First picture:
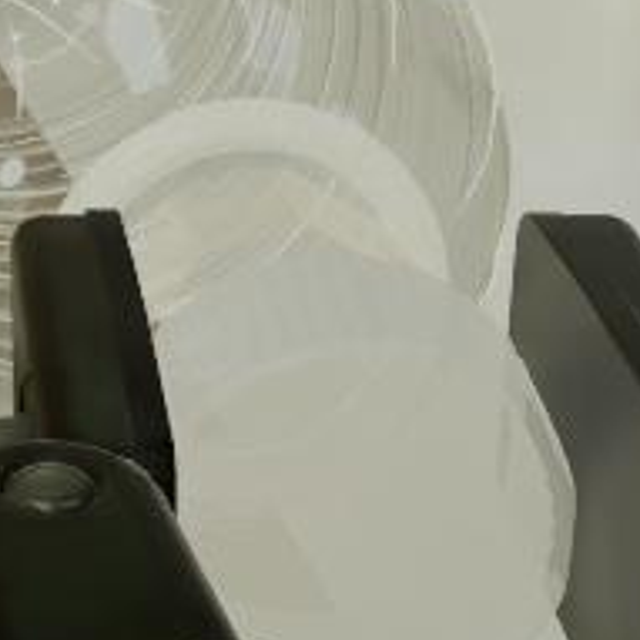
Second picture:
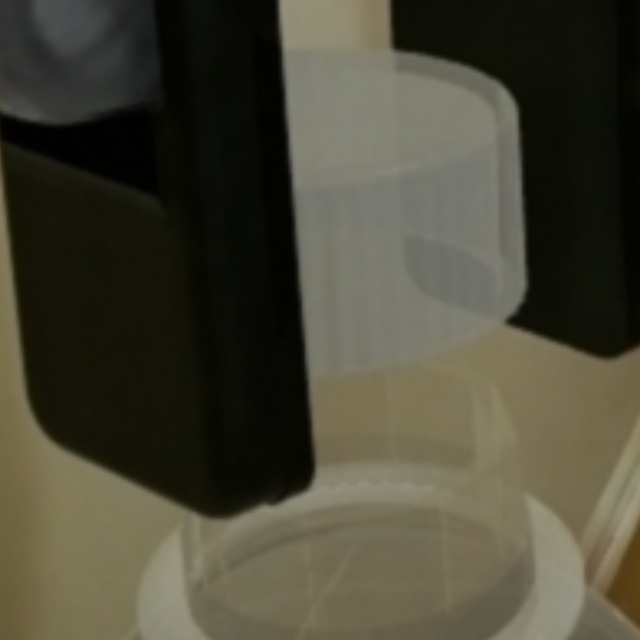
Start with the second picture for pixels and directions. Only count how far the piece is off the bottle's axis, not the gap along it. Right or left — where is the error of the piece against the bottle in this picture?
Left
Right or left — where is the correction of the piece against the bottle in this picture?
Right
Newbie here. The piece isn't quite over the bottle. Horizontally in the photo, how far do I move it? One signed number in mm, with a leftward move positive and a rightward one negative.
-2 mm
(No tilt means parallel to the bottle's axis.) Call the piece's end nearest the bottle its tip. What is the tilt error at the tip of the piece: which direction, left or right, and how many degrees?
Left, 1.7°
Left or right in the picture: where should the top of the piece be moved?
Left
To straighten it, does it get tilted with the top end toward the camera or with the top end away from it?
Top toward
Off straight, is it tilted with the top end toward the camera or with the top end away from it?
Top away
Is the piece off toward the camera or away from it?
away
